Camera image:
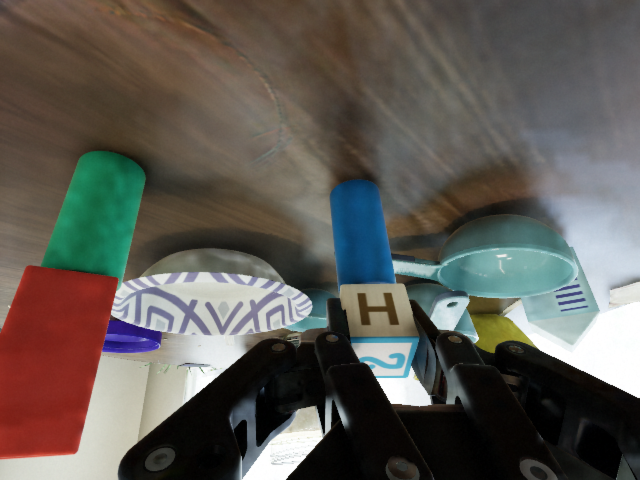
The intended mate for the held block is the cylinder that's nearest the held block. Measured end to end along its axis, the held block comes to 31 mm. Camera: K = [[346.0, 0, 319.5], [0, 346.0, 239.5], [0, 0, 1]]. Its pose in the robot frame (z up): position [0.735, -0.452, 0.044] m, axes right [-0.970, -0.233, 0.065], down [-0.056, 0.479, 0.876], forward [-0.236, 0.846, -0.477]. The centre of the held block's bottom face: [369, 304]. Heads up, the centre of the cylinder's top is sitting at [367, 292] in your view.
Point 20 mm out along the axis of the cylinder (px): [373, 332]
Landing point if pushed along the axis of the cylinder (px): [367, 291]

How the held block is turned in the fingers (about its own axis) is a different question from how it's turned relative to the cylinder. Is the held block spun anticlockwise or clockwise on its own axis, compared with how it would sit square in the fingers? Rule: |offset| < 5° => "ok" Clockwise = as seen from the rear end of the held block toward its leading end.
ok

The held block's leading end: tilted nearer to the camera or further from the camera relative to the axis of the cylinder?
Further

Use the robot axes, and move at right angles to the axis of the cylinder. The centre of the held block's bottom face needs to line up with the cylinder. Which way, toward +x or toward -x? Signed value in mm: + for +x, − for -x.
-0.1

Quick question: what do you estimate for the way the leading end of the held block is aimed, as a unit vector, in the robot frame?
[-0.13, 0.37, -0.92]

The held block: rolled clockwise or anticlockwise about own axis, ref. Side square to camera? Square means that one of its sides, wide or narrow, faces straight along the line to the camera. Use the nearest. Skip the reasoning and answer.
Clockwise

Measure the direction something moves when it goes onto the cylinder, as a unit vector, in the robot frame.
[0.00, 0.00, -1.00]
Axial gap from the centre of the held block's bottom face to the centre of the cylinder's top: 6.2 mm

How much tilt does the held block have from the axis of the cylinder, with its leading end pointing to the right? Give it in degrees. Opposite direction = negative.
-1

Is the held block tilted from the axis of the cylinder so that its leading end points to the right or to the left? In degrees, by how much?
Left, 1°
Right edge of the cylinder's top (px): [397, 288]

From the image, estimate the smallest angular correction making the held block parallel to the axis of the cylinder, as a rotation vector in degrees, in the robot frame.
[-22, -8, 0]
